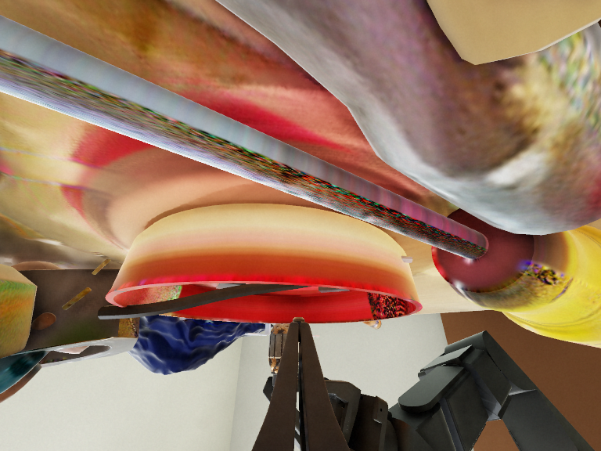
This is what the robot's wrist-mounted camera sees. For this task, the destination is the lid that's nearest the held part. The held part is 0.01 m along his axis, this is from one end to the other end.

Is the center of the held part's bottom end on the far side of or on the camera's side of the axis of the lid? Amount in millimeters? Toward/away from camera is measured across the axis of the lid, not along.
Can't tell exactly from this view: probably between 4.0 mm to the far side and 18.0 mm to the far side. I'd look again from closer, or from another side.
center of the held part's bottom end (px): (298, 317)
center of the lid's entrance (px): (273, 312)
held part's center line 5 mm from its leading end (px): (298, 329)
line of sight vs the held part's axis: 81°
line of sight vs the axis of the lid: 84°
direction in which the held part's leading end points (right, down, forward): [0.02, -0.86, 0.52]
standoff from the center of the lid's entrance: 0.6 mm
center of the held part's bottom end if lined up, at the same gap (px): (273, 314)
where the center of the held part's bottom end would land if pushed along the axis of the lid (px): (298, 315)
